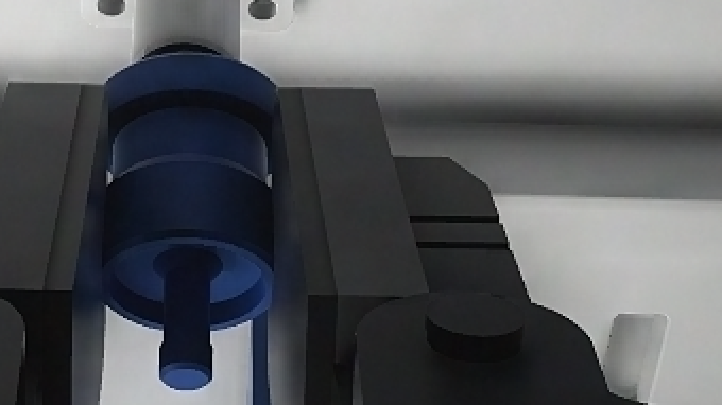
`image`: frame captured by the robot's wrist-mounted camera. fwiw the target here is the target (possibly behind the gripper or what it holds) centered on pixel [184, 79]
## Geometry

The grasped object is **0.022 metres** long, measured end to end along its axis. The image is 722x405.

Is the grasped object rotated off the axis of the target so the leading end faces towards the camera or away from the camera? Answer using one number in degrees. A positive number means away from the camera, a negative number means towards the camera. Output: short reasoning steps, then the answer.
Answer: If it were straight, the grasped object would be seen about 46° from end-on
It's seen about 54° from end-on
Its tail end leans 54 - 46 = 8° away from the camera, so its leading end points towards the camera
So: -8

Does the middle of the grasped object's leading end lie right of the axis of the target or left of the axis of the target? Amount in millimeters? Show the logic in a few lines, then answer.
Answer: Leading end at [190, 108], target at [184, 79]
Gap along the axis ≈ 2.9 mm
Pushed straight on, it lands at [191, 80]
Its miss has a component of 6.5 px right
Scale that way ≈ 13.32 px/mm
Offset = 6.5 / 13.32 = 0.5 mm
So: Right, 0.5 mm
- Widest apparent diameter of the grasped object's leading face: 196 px
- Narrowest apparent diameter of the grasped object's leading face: 114 px
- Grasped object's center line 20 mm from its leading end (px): [186, 347]
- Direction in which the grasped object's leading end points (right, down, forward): [0.02, -0.75, 0.66]
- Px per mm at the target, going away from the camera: 9.5
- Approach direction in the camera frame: [0.03, -0.64, 0.77]
